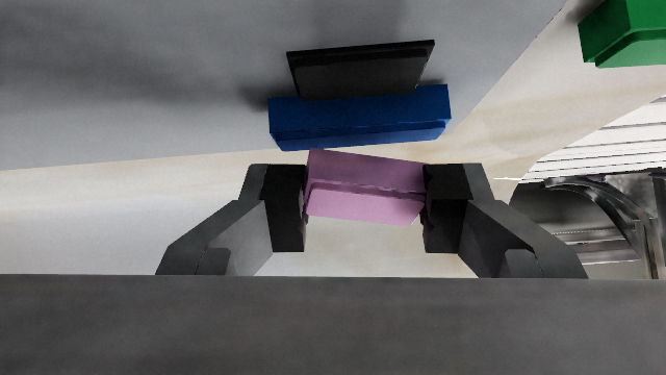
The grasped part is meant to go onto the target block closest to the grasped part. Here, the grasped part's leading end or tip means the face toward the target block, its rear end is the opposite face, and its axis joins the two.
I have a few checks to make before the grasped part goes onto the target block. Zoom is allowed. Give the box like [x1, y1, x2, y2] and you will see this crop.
[210, 55, 530, 375]
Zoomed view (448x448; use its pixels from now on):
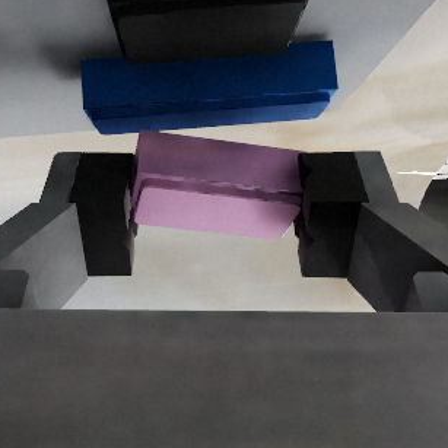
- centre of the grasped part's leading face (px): [215, 164]
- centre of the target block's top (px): [210, 119]
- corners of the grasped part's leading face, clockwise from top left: [140, 129], [307, 151], [280, 195], [129, 177]
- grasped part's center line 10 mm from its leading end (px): [215, 208]
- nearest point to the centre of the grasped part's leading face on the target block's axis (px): [214, 165]
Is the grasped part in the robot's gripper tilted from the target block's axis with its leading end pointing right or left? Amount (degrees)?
4 deg right
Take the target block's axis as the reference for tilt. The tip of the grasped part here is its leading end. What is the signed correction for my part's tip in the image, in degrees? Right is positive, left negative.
-4°
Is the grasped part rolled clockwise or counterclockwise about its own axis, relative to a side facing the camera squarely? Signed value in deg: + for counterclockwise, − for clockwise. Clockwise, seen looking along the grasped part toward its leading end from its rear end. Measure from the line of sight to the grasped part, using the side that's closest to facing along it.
-14
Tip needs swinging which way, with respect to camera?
Toward the camera.
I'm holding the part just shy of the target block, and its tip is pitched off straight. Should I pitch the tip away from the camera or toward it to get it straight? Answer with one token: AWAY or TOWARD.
TOWARD
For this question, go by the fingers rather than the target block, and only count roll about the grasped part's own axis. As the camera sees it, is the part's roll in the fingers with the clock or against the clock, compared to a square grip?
with the clock
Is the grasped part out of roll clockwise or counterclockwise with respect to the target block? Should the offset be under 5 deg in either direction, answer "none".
clockwise
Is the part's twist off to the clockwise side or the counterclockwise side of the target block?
clockwise
